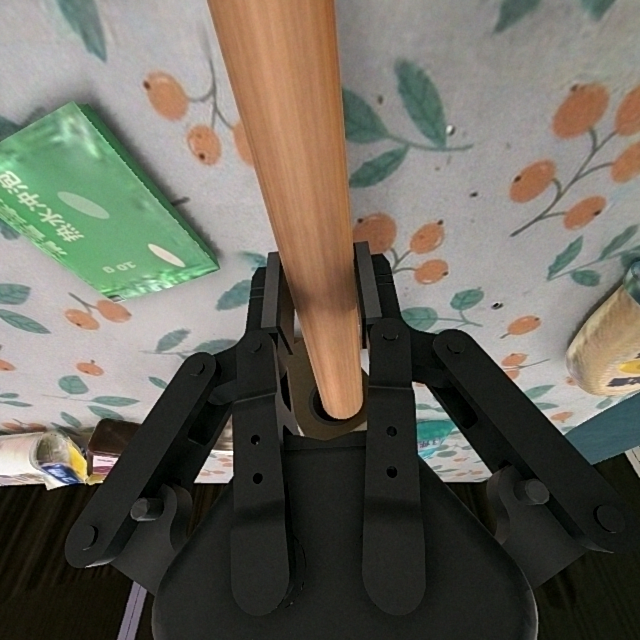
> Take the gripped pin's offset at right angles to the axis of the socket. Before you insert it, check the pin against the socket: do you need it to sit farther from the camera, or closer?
Farther
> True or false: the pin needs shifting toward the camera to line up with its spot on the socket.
False
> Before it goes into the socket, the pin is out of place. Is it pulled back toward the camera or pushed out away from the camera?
Pulled back
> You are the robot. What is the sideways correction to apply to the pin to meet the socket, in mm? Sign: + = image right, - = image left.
-5 mm
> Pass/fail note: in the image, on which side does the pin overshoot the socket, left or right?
Right
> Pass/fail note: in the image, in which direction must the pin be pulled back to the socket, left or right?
Left
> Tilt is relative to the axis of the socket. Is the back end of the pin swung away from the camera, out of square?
Yes
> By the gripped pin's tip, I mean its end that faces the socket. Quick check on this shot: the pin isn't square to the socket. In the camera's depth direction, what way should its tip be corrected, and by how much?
Away from the camera, 2°
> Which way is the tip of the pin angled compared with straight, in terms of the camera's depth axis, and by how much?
Toward the camera, 2°
